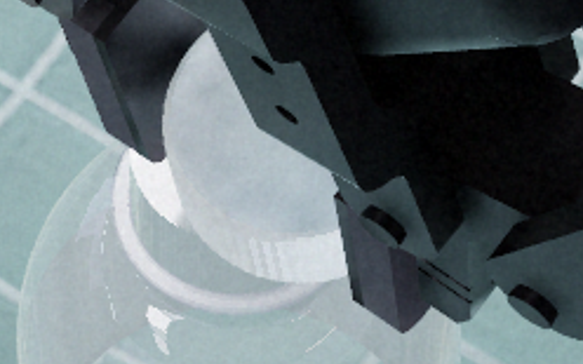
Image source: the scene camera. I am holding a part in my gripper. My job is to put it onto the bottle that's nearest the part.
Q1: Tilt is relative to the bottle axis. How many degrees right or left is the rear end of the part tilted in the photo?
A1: 5.7° left.
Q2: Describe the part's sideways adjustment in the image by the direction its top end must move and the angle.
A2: Right, 5.7°
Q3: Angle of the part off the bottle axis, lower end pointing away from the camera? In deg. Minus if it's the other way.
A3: 7.8
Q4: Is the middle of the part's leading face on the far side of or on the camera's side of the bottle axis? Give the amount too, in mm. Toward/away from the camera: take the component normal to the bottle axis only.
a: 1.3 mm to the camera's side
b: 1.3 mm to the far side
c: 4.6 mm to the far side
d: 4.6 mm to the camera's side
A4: d
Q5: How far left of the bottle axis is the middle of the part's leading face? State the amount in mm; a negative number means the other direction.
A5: -7.8
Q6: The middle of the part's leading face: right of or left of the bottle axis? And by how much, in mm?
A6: right, 7.8 mm
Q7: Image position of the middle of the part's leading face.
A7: (305, 159)
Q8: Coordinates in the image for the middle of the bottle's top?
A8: (238, 143)
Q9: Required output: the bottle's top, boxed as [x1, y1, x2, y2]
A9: [127, 49, 349, 241]
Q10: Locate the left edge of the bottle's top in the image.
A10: (126, 141)
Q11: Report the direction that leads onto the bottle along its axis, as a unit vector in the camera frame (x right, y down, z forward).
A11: [0.03, 0.48, 0.88]
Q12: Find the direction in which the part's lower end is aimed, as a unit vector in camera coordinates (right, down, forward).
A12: [0.14, 0.35, 0.93]
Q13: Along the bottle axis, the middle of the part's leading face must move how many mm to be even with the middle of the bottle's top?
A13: 4.8 mm
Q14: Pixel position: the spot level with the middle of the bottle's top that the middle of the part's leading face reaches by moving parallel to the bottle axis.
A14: (304, 179)
